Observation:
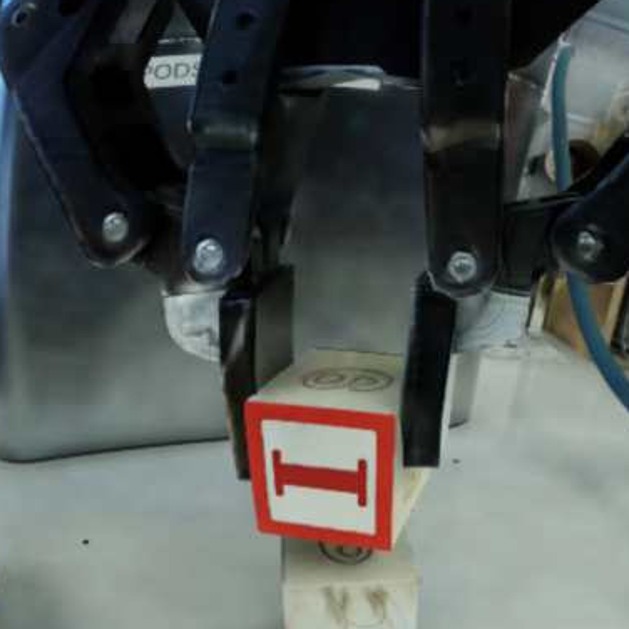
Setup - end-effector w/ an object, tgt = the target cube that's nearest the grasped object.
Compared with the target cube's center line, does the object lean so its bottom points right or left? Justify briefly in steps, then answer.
Bottom at [348, 502]
20 mm back along its center line: [346, 419]
If it were straight, that would be at [353, 416]
The difference has a component of 7.1 px left
At about 4.85 px/mm, that's 7.1 / 4.85 = 1.5 mm
Its top leans asin(1.5 / 20) = 4° that way, so its bottom points right
Answer: Right
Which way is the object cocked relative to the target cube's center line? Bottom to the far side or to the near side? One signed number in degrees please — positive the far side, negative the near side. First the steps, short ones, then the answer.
If it were straight, the object would be seen about 62° from end-on
It's seen about 57° from end-on
Its top leans 62 - 57 = 5° to the near side, so its bottom points to the far side
Answer: 5
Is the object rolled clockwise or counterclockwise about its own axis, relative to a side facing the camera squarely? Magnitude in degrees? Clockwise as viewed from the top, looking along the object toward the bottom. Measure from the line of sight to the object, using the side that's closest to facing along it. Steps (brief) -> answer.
Across its bottom, its midline runs from [287, 493] to [411, 511]
Square to the camera, that would run from [281, 507] to [414, 498]
So it's rolled about 22° clockwise
Answer: 22° clockwise
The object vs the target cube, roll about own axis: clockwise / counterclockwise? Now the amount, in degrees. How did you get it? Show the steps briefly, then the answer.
Across its bottom, its midline runs from [287, 493] to [411, 511]
Matched to the target cube, that would run from [281, 509] to [413, 496]
So it's rolled about 25° clockwise
Answer: 25° clockwise
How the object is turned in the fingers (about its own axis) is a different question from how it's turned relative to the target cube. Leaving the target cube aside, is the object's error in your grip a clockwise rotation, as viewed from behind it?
Yes
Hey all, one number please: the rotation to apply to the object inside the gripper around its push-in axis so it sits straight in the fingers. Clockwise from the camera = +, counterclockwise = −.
-9°
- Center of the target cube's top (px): [345, 544]
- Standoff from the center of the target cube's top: 11.0 mm
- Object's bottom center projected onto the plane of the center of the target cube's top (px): [346, 544]
